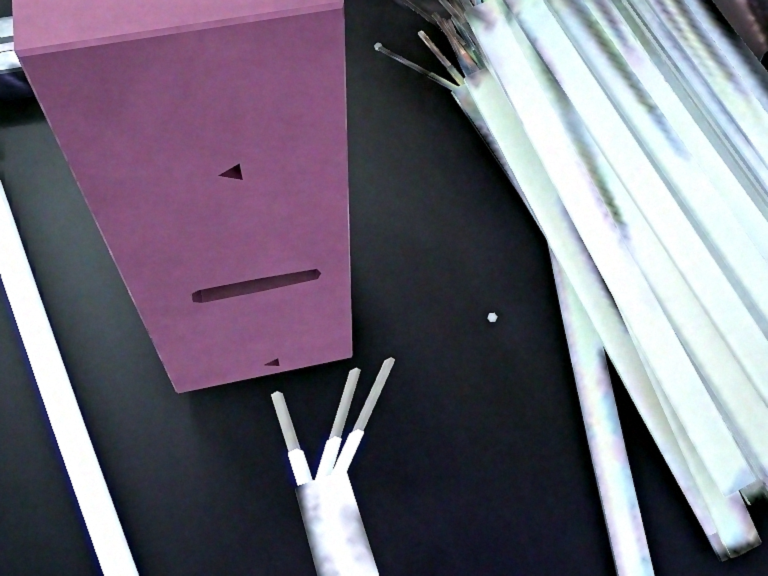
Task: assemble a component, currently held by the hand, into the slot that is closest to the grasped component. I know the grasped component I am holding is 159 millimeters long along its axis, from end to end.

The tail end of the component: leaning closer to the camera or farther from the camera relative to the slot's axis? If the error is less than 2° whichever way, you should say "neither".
closer
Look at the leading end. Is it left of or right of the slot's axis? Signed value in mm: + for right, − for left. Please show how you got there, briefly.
Leading end at (334, 377), slot at (257, 285)
Gap along the axis ≈ 24.7 mm
Pushed straight in, it lands at (307, 263)
Its miss has a component of 54.1 px right
Scale that way ≈ 5.17 px/mm
Offset = 54.1 / 5.17 = 10.5 mm
Answer: 10.5
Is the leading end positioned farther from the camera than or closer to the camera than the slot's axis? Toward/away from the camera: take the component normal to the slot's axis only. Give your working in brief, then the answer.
Leading end at (334, 377), slot at (257, 285)
Gap along the axis ≈ 24.7 mm
Pushed straight in, it lands at (307, 263)
Its miss has a component of 11.6 px closer to the camera
Scale that way ≈ 2.67 px/mm
Offset = 11.6 / 2.67 = 4.3 mm
Answer: closer
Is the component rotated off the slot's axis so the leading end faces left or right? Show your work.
Leading end at (334, 377)
30 mm back along its center line: (387, 522)
If it were straight, that would be at (372, 543)
The difference has a component of 17.4 px right
At about 6.28 px/mm, that's 17.4 / 6.28 = 2.8 mm
Its tail end leans asin(2.8 / 30) = 5° that way, so its leading end points left
Answer: left
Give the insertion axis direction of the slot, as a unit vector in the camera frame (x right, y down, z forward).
[-0.23, -0.84, 0.48]
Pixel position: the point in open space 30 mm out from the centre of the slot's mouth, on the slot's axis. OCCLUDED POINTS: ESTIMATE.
(284, 426)
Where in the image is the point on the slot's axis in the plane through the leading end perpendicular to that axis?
(279, 399)
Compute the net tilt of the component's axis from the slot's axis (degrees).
14°
